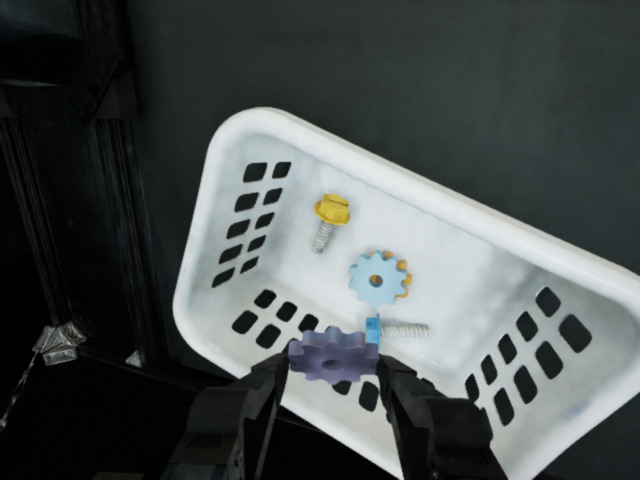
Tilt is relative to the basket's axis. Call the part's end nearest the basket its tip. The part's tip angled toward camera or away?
toward
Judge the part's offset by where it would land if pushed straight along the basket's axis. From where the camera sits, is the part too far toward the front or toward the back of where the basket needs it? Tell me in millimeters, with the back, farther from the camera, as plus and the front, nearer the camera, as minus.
+6.7 mm
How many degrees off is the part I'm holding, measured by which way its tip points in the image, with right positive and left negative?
-21°
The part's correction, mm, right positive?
10.3 mm
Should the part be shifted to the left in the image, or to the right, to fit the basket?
It should be shifted to the right.
